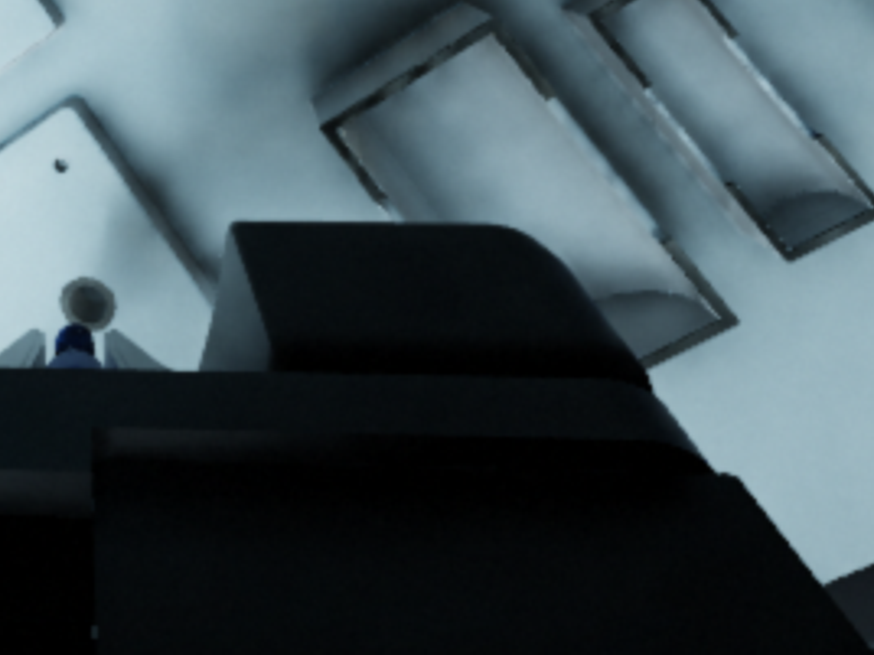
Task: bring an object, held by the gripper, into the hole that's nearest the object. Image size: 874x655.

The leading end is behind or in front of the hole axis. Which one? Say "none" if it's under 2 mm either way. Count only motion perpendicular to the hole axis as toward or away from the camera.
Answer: none

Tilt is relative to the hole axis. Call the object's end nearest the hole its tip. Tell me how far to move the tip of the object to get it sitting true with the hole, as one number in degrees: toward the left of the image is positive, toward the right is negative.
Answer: -7°

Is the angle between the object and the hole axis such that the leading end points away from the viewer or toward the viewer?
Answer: away

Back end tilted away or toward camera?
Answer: toward

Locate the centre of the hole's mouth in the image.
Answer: (87, 304)

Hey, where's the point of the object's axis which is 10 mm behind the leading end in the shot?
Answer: (74, 363)

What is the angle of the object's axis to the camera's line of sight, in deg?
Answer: 20 degrees

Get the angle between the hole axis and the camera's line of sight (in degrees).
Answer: 30 degrees

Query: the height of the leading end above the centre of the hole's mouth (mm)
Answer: 15.1 mm

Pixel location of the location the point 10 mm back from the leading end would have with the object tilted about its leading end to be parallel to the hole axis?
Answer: (64, 372)

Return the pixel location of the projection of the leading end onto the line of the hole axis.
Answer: (74, 342)

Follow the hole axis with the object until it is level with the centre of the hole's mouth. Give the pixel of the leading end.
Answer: (88, 306)
